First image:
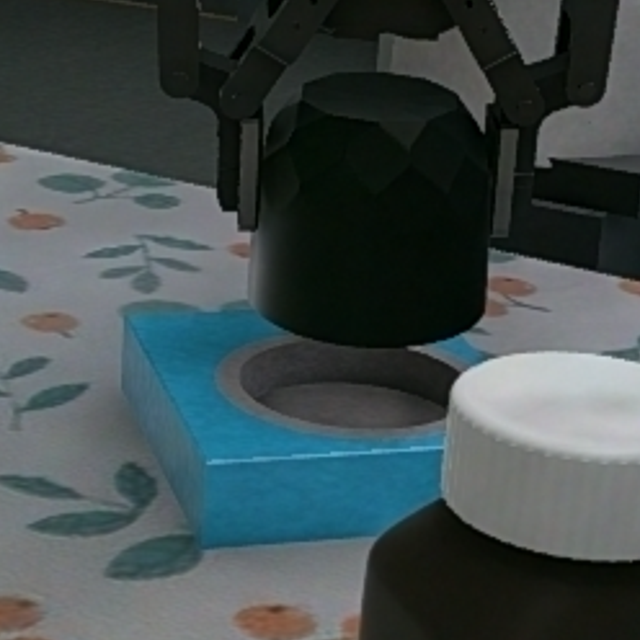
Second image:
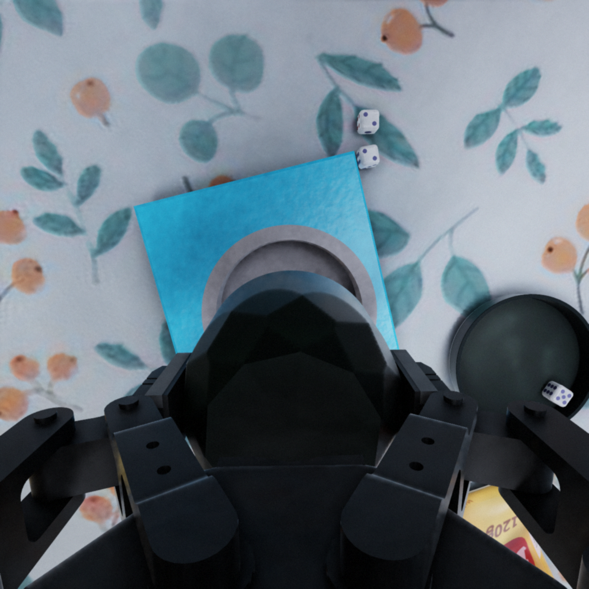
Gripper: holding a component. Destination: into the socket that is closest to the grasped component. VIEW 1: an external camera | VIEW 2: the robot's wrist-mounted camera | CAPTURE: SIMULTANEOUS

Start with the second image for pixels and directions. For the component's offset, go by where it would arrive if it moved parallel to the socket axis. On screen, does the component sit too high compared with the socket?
No
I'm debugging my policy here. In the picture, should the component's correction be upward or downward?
Upward
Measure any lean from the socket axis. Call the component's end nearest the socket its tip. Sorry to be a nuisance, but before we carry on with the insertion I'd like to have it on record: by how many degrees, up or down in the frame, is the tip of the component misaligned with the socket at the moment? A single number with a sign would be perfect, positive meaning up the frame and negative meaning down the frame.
+4.9°
